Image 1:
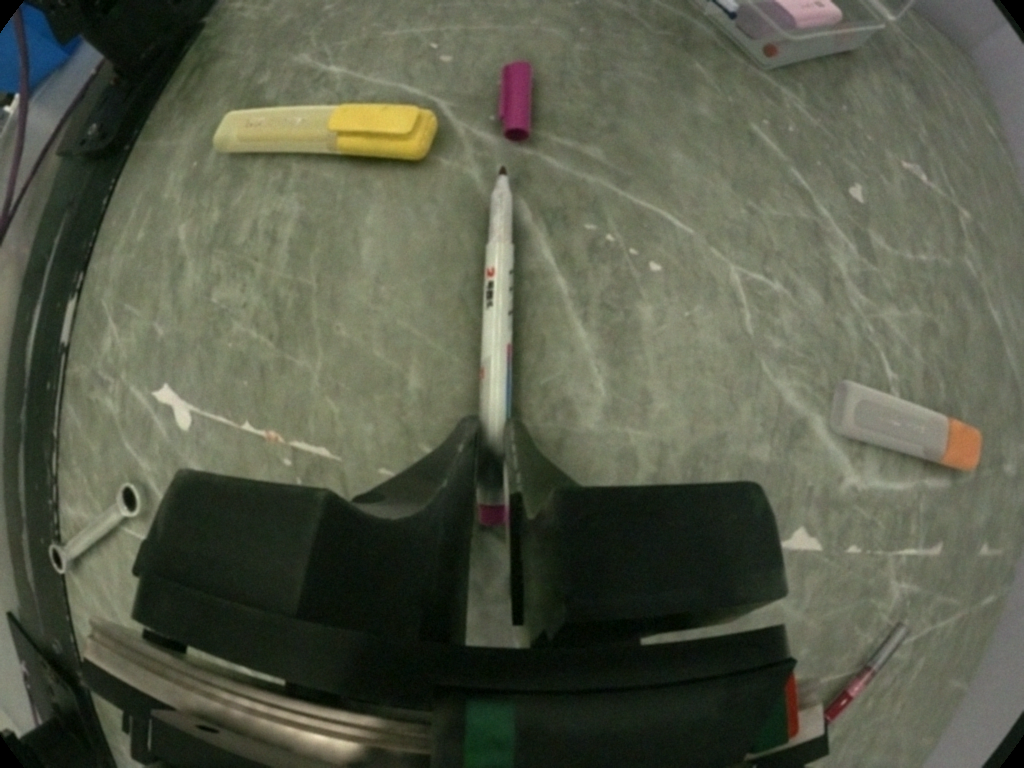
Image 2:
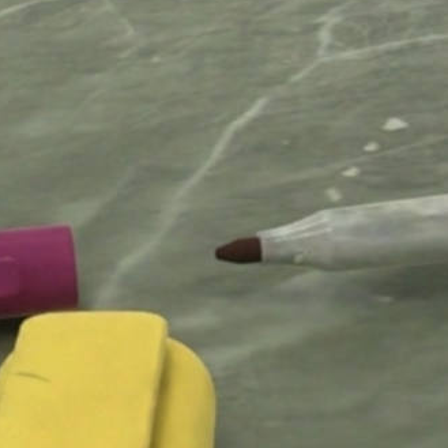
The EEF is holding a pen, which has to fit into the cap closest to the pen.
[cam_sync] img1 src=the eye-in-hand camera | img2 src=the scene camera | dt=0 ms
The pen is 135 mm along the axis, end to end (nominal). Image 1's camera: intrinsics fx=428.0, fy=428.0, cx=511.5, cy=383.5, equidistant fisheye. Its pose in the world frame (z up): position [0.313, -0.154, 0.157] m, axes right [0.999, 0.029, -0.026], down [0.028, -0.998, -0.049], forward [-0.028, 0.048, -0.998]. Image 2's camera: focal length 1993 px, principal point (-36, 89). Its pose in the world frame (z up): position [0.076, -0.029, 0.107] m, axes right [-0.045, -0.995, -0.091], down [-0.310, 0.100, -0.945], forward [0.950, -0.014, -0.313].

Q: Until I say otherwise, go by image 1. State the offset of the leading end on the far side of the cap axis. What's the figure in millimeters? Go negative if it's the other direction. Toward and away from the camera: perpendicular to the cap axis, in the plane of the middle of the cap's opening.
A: -1.6

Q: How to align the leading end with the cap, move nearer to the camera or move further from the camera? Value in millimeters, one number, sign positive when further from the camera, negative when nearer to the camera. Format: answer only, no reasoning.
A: 1.6

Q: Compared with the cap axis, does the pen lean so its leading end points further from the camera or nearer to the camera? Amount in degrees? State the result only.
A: further, 1°
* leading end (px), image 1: (503, 165)
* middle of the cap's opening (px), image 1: (516, 134)
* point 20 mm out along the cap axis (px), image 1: (515, 174)
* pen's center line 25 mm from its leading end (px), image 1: (500, 220)
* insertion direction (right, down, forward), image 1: [0.03, -1.00, 0.05]
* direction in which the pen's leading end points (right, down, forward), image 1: [0.03, -1.00, 0.06]
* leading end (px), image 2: (214, 254)
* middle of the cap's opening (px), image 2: (73, 266)
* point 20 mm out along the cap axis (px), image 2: (231, 251)
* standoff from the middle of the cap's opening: 17.2 mm
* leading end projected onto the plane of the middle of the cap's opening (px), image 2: (76, 268)
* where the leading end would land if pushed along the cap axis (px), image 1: (504, 132)
